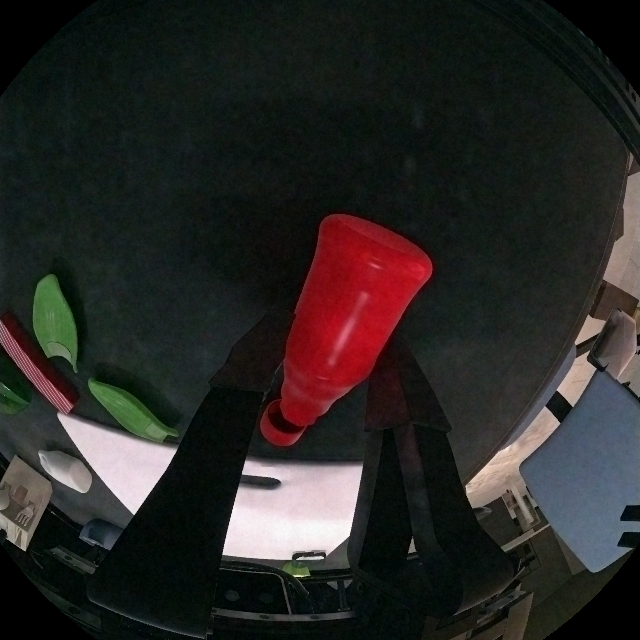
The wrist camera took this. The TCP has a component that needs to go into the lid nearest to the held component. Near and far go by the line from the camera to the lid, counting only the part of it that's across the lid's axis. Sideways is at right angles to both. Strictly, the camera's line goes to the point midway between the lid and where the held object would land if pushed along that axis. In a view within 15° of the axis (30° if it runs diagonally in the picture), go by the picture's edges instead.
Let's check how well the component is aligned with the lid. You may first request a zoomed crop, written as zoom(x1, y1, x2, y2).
zoom(210, 300, 430, 520)
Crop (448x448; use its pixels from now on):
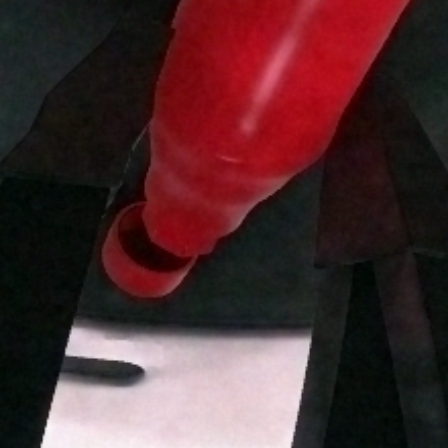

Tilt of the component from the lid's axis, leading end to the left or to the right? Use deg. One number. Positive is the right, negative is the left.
+3

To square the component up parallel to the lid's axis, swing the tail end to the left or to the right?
Right

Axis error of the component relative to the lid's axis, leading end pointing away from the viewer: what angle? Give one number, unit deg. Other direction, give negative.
0

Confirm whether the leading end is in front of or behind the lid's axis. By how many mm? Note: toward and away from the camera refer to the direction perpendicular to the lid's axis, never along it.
7.4 mm in front

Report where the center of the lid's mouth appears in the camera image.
(157, 236)

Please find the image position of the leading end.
(181, 223)

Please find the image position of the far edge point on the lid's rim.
(172, 211)

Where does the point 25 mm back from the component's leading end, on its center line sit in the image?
(225, 135)

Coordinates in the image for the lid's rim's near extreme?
(140, 264)

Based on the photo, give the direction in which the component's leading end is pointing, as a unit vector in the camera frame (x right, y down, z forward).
[-0.33, 0.79, 0.52]

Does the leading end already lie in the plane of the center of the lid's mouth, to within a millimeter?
No

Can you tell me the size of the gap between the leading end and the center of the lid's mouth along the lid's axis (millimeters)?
17.8

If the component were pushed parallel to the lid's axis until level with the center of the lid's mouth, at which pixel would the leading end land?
(154, 266)

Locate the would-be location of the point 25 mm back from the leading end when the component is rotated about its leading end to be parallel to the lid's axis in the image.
(233, 140)

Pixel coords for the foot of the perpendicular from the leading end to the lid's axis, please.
(183, 191)

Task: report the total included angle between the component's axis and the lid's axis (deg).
3
